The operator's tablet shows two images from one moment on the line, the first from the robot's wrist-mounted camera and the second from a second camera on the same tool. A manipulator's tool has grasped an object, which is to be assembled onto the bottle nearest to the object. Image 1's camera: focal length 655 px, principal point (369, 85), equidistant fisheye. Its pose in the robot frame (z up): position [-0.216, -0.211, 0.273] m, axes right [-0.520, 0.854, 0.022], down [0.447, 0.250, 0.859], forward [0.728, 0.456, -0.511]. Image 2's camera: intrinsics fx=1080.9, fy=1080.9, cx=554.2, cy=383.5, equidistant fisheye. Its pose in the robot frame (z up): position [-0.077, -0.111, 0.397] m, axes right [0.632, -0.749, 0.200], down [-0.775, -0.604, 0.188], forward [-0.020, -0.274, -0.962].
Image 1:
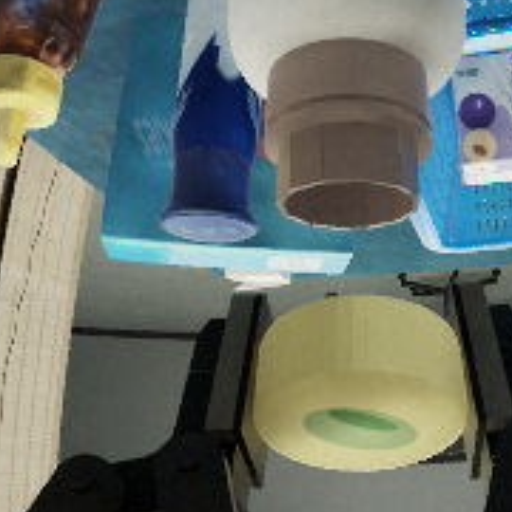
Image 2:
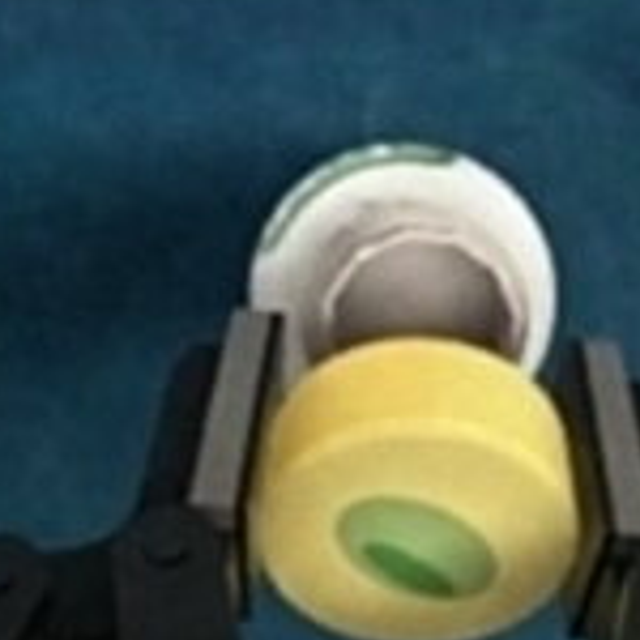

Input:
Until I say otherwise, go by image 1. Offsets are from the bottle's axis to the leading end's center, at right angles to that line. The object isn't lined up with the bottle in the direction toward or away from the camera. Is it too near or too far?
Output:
Too near

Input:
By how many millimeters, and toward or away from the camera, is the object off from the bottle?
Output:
11.8 mm toward the camera.

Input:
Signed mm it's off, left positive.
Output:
-1.8 mm

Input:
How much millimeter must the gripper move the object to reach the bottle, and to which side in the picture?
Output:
1.8 mm to the left

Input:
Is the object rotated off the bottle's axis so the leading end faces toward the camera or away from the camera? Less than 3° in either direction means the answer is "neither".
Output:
Away

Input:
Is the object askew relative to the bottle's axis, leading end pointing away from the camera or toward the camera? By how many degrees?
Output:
27° away
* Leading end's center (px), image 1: (359, 353)
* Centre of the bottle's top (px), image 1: (349, 206)
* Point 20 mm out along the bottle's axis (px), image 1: (350, 288)
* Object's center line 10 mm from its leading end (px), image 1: (360, 395)
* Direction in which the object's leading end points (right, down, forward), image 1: [-0.03, -0.53, 0.85]
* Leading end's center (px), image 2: (417, 454)
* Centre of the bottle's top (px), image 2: (421, 332)
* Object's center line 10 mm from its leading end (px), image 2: (417, 506)
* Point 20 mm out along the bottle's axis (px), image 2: (432, 351)
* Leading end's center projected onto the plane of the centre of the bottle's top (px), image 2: (400, 400)
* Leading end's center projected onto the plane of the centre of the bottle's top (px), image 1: (356, 188)
